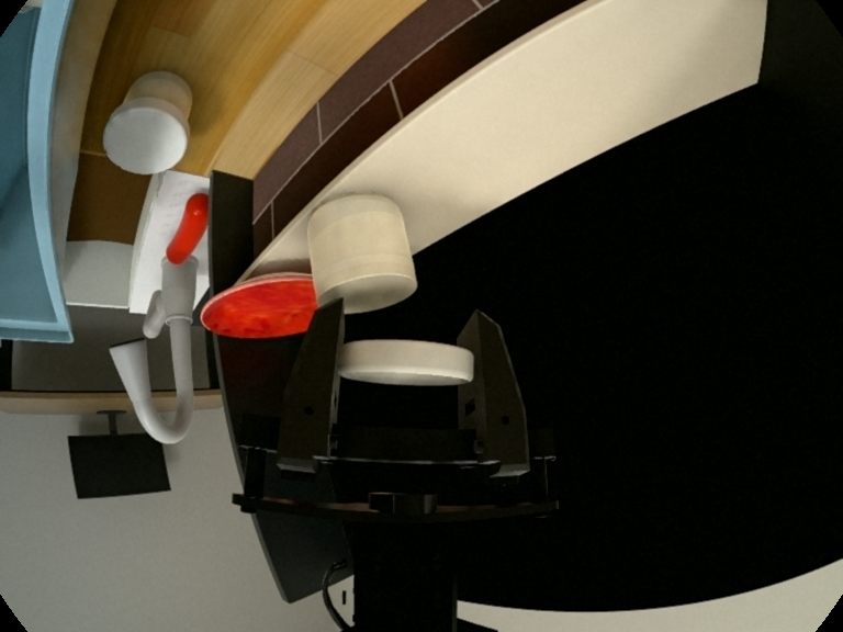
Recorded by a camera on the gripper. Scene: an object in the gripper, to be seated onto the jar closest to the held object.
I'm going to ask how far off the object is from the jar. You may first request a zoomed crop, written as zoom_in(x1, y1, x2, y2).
zoom_in(250, 150, 500, 400)
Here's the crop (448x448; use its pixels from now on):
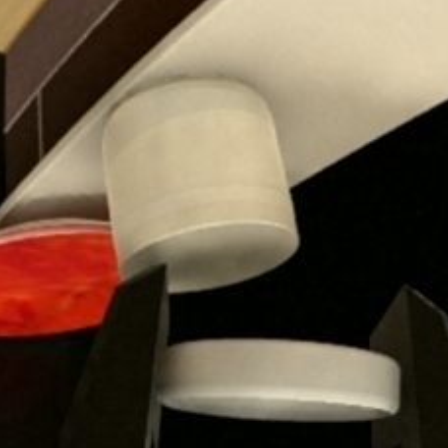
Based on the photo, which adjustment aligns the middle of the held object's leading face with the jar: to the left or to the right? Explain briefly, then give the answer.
Leading end at (278, 364), jar at (210, 261)
Gap along the axis ≈ 26.4 mm
Pushed straight on, it lands at (250, 234)
Its miss has a component of 44.7 px to the right
Scale that way ≈ 4.86 px/mm
Offset = 44.7 / 4.86 = 9.2 mm
Answer: Left
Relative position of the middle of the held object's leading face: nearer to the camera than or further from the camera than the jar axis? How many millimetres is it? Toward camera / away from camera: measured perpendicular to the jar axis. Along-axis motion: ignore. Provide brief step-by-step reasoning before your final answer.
Leading end at (278, 364), jar at (210, 261)
Gap along the axis ≈ 26.4 mm
Pushed straight on, it lands at (250, 234)
Its miss has a component of 18.7 px nearer to the camera
Scale that way ≈ 1.68 px/mm
Offset = 18.7 / 1.68 = 11.1 mm
Answer: Nearer, 11.1 mm
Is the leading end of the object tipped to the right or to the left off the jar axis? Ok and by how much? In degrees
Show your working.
Leading end at (278, 364)
10 mm back along its center line: (275, 417)
If it were straight, that would be at (290, 416)
The difference has a component of 14.2 px to the left
At about 5.43 px/mm, that's 14.2 / 5.43 = 2.6 mm
Its tail end leans asin(2.6 / 10) = 15° that way, so its leading end points to the right
Answer: Right, 15°
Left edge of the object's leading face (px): (159, 357)
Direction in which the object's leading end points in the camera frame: [0.04, -0.96, 0.27]
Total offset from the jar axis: 14.5 mm
